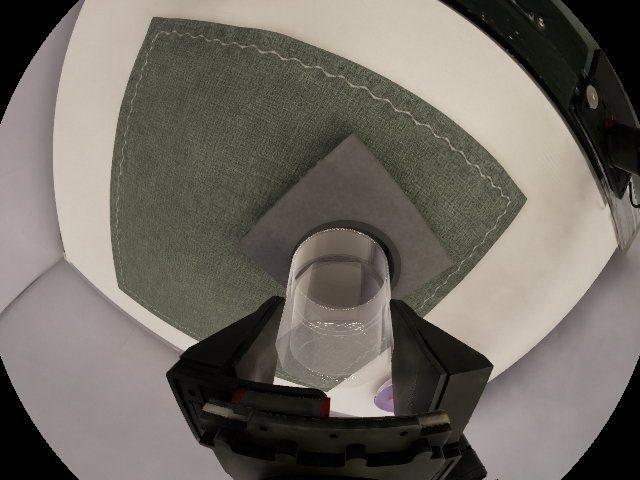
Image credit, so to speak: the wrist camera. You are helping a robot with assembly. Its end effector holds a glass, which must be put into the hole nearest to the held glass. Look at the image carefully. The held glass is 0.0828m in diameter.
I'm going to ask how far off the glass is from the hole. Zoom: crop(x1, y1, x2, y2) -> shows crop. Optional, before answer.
crop(210, 180, 470, 440)
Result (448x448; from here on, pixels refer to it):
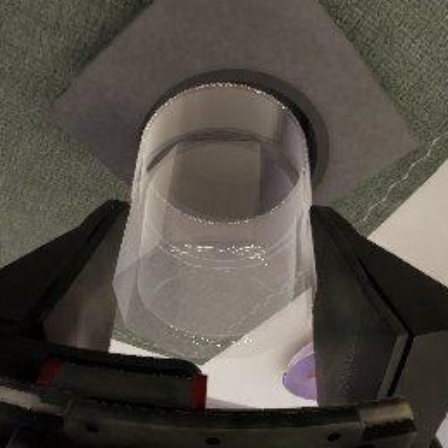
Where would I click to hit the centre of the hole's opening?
(233, 158)
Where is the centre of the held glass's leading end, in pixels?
(223, 161)
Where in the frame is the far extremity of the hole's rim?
(229, 219)
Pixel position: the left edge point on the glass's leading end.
(140, 156)
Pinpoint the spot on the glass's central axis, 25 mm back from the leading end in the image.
(221, 192)
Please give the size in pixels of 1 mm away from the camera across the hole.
1.6
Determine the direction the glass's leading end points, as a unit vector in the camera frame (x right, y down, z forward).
[0.10, -0.41, 0.91]
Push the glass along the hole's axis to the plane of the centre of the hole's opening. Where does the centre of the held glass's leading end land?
(223, 157)
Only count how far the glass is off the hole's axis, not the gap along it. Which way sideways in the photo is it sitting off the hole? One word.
left
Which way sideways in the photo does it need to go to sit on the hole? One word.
right
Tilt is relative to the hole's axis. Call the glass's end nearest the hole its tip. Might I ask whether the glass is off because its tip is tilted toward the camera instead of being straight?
No
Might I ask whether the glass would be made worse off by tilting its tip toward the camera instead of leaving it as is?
No
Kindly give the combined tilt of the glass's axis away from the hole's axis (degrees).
3
